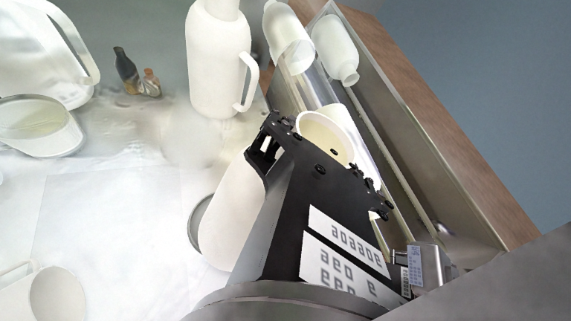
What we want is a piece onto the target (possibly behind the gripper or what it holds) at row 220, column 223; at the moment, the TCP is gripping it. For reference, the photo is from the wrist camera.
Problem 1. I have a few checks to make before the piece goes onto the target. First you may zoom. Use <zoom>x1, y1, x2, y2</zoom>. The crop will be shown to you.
<zoom>110, 61, 370, 321</zoom>
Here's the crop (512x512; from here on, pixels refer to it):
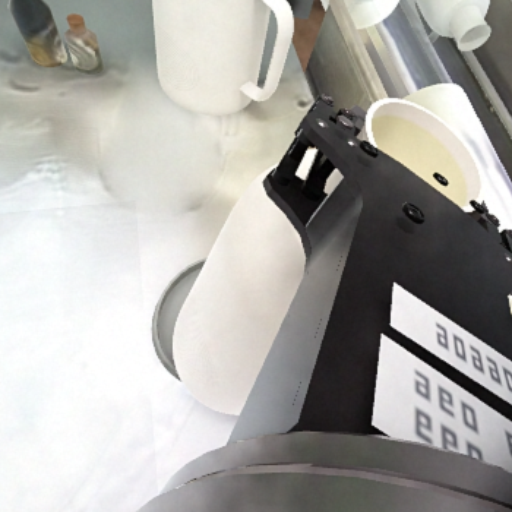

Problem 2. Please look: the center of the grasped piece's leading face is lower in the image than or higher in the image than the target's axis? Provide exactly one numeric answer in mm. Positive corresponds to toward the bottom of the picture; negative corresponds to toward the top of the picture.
21
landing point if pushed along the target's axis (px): [245, 337]

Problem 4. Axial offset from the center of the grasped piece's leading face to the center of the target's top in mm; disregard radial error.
Hard to tell when looking along the axis: about 1 to 42 mm. A look from the side would help.
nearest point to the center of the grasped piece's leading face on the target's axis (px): [225, 311]
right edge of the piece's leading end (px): [310, 341]

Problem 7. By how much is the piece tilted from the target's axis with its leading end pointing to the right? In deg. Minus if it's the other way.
-7.4

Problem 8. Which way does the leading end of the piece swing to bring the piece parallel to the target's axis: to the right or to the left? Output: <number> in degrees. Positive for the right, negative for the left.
7.4

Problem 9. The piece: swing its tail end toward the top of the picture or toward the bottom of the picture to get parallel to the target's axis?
down

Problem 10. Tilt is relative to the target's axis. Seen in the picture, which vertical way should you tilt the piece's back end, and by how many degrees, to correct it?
Down, 8.8°

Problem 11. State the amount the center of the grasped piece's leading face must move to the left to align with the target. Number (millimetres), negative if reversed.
24

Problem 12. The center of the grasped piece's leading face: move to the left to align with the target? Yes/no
yes
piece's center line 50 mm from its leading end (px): [263, 319]
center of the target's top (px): [223, 314]
